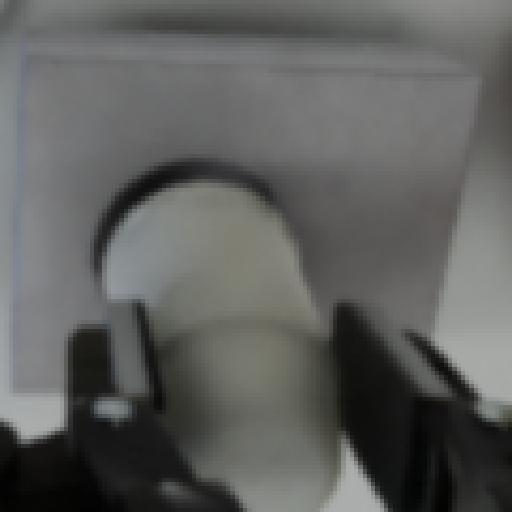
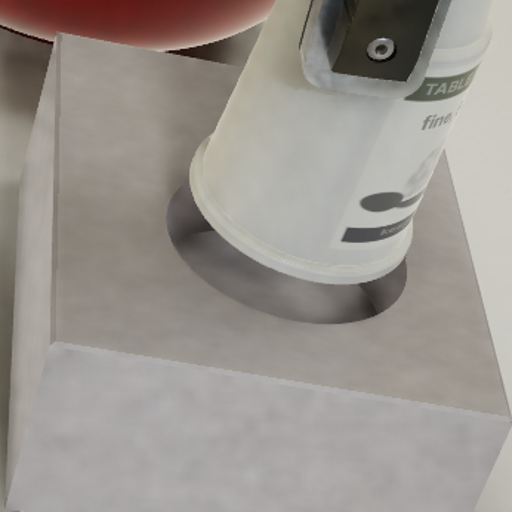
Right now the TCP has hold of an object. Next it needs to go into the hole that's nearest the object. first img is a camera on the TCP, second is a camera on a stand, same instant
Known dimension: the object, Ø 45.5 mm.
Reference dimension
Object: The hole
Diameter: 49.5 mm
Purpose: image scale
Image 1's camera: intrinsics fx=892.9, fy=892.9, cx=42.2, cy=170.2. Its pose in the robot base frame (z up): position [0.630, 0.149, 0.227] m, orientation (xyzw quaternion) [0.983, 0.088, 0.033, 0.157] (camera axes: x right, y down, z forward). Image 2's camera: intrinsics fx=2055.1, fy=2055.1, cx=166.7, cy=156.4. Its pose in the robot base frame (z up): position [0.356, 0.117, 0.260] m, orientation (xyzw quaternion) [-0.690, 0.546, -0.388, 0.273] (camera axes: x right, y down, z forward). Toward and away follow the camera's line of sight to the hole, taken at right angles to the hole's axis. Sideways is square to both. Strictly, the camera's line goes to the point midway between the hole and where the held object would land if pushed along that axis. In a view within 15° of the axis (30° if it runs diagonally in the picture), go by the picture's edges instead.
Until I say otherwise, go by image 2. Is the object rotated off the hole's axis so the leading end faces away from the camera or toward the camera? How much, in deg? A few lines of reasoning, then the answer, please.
Leading end at (299, 205)
20 mm back along its center line: (334, 127)
If it were straight, that would be at (327, 123)
The difference has a component of 1.8 px toward the camera
At about 2.72 px/mm, that's 1.8 / 2.72 = 0.7 mm
Its tail end leans asin(0.7 / 20) = 2° that way, so its leading end points away from the camera
So: away, 2°
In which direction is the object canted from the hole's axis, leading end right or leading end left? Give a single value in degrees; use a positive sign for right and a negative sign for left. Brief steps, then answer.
Leading end at (299, 205)
20 mm back along its center line: (334, 127)
If it were straight, that would be at (327, 123)
The difference has a component of 7.2 px right
At about 5.26 px/mm, that's 7.2 / 5.26 = 1.4 mm
Its tail end leans asin(1.4 / 20) = 4° that way, so its leading end points left
So: -4
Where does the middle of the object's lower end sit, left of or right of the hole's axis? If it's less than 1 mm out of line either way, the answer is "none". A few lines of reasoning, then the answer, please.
Leading end at (299, 205), hole at (287, 242)
Gap along the axis ≈ 9.4 mm
Pushed straight in, it lands at (286, 243)
Its miss has a component of 0.7 px left
Scale that way ≈ 5.05 px/mm
Offset = 0.7 / 5.05 = 0.1 mm
So: none
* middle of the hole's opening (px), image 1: (193, 255)
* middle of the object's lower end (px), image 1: (199, 270)
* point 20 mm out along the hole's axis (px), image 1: (210, 291)
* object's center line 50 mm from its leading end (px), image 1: (240, 399)
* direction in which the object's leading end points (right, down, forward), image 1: [0.02, -0.37, 0.93]
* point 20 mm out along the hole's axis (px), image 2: (315, 161)
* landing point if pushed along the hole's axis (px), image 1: (191, 254)
